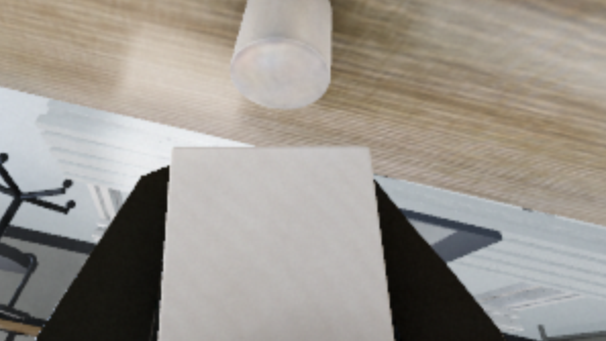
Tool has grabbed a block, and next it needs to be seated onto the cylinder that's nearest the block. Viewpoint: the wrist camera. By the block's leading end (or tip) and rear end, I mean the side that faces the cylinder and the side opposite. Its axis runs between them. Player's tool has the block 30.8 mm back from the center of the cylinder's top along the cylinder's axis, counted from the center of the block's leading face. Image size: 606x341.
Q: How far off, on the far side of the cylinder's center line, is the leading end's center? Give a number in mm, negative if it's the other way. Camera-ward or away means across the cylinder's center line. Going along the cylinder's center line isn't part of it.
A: -0.4
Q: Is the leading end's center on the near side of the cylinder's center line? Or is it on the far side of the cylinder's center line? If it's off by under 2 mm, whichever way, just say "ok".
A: ok
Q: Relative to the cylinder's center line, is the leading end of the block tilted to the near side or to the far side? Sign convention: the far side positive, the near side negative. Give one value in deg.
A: -21
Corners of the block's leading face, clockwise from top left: [170, 144], [370, 145], [297, 185], [202, 185]
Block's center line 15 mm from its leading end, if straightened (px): [246, 238]
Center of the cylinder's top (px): [279, 78]
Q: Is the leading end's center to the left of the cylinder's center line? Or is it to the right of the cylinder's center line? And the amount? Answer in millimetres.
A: 2.0 mm left
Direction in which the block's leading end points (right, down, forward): [-0.01, -0.95, 0.33]
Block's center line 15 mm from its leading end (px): [257, 242]
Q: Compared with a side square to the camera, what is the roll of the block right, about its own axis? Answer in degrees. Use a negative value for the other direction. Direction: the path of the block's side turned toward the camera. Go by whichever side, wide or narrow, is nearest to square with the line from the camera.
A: 4
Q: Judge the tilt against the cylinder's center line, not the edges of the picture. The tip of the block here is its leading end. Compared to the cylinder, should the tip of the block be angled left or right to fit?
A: Right.
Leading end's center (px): [256, 172]
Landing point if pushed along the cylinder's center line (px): [272, 76]
